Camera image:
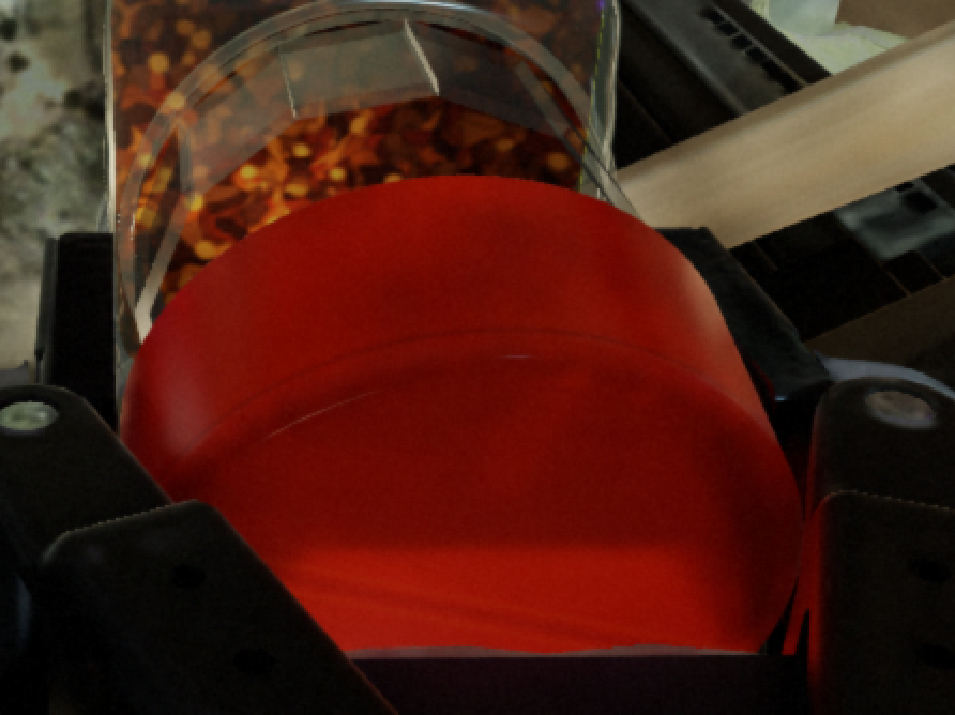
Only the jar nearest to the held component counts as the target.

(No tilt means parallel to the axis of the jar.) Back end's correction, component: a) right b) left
a

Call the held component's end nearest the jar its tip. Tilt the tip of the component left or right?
Left

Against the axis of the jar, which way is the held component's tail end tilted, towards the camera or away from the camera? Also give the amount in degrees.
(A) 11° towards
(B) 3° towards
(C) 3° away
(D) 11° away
D

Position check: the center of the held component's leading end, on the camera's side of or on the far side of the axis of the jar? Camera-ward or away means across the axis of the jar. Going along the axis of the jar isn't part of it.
far side

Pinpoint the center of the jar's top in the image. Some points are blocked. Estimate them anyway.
[394, 329]

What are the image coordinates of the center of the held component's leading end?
[420, 423]

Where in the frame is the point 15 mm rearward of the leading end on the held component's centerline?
[445, 544]

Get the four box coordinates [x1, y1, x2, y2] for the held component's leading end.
[122, 174, 728, 615]

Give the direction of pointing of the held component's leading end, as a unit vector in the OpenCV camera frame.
[-0.01, -0.65, 0.76]

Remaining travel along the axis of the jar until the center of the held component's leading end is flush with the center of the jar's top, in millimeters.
8.7 mm

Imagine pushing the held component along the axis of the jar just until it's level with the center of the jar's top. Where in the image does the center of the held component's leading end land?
[406, 377]

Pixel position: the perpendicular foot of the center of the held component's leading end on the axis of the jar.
[408, 374]
